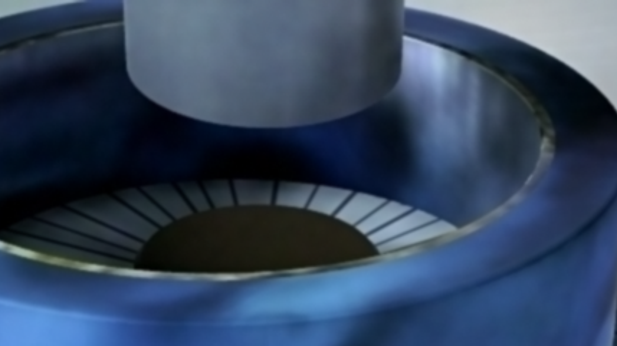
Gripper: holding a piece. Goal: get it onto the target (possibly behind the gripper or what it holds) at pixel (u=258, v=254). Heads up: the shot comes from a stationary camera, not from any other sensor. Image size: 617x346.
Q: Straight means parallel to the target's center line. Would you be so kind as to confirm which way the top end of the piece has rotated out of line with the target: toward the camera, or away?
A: Toward

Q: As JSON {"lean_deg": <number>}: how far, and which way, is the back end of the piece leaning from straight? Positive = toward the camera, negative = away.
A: {"lean_deg": 5}

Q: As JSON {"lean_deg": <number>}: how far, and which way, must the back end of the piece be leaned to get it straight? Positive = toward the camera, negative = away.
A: {"lean_deg": -5}

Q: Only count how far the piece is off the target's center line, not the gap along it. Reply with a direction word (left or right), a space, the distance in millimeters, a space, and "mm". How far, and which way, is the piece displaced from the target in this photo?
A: right 1.0 mm

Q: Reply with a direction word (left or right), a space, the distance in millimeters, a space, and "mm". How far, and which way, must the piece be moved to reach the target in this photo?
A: left 1.0 mm

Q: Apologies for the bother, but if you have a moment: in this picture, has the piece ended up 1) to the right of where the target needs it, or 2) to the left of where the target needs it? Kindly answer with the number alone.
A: 1

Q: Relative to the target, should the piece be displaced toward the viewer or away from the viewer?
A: Toward the viewer

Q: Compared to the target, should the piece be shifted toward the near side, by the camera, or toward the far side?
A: Toward the near side, 4.1 mm.

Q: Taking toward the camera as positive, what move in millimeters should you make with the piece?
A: 4.1 mm
